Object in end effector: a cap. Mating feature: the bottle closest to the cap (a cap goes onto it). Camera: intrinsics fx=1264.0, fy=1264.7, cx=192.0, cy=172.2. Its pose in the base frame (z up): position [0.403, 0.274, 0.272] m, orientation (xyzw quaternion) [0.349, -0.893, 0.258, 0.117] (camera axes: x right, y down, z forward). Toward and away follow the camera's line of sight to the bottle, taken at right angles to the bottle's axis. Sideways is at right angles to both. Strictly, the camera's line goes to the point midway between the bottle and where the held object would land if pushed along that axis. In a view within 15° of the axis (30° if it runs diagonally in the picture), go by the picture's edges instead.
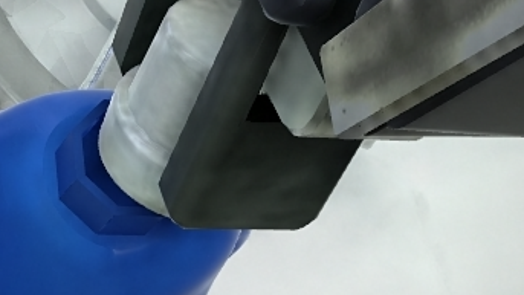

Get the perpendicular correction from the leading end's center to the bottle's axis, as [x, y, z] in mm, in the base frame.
[5.4, 1.1, 0.0]
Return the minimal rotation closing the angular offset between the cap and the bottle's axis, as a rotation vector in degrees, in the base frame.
[-15, -16, 0]
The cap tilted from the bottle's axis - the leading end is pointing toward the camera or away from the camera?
Toward
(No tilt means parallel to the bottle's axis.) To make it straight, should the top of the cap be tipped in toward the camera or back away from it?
It should be tipped 15.6 degrees in toward the camera.
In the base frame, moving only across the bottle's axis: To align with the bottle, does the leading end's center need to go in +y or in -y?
+y
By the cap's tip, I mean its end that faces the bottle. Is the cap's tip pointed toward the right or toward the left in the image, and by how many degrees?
Toward the right, 15.5°
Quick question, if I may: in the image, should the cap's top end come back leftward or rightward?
It should come back 15.5° rightward.
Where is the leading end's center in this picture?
[180, 161]
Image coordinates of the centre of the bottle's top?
[133, 157]
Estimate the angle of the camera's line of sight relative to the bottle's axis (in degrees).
31.5
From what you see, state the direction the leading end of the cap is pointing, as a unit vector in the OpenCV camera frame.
[-0.31, 0.70, 0.65]
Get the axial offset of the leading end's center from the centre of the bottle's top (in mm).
6.3
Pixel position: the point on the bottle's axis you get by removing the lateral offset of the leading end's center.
[148, 140]
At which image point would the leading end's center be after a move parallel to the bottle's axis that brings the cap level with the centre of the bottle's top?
[164, 177]
